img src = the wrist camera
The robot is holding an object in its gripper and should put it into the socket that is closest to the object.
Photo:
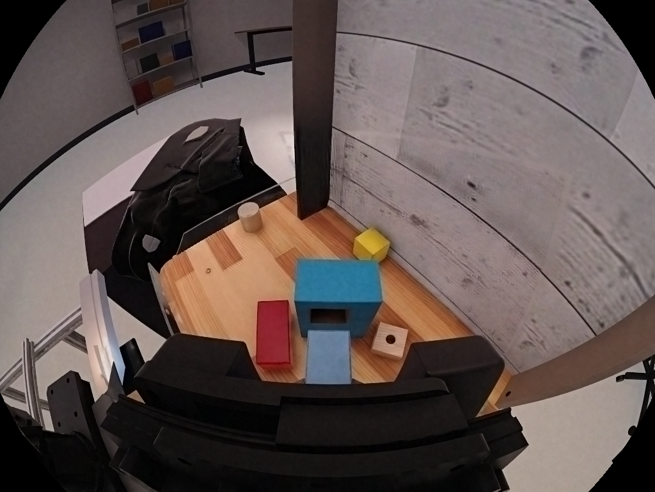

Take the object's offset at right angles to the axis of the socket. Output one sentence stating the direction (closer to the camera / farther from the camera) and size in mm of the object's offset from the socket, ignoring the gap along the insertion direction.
The object is 7 mm closer to the camera.
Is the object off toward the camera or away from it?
toward
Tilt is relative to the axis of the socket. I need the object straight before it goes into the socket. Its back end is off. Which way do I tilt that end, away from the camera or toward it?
Away from the camera.
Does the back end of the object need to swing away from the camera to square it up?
Yes
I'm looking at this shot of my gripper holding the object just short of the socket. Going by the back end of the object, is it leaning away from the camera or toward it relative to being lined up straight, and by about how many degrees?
Toward the camera, 12.5°
